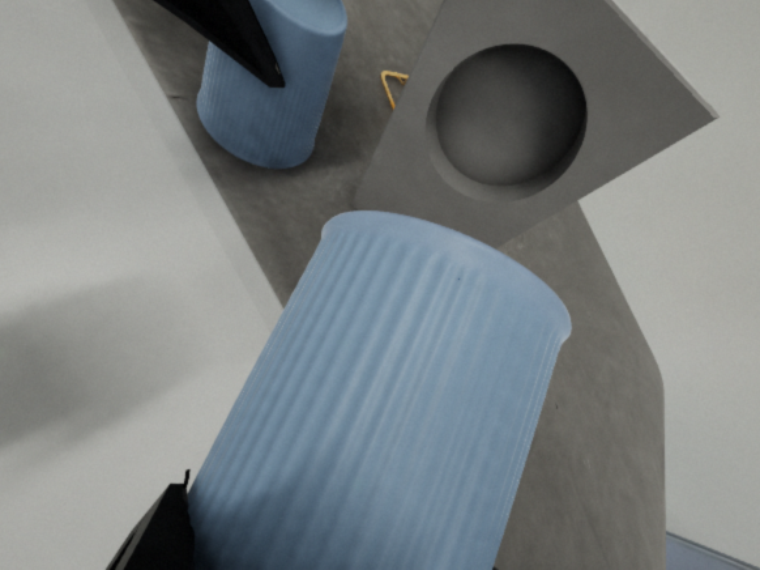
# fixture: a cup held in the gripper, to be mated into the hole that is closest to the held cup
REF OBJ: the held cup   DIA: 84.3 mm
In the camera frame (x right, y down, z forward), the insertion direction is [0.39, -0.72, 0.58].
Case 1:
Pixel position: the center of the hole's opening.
[495, 140]
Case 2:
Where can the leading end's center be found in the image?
[431, 291]
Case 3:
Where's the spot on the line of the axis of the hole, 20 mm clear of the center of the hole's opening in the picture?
[488, 157]
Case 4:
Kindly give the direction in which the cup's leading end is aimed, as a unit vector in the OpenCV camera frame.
[0.41, -0.81, 0.41]
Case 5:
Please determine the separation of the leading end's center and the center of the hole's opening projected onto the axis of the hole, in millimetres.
105.6 mm
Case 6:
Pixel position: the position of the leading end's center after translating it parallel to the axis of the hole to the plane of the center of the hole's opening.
[491, 150]
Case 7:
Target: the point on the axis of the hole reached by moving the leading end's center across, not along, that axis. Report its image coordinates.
[434, 283]
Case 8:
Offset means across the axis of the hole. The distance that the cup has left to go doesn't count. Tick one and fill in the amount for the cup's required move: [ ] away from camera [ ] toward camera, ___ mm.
Toward camera, 6.3 mm
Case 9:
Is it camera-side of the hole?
No.
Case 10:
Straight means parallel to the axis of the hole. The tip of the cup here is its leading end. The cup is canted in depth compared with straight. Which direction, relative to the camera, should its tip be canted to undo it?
Away from the camera
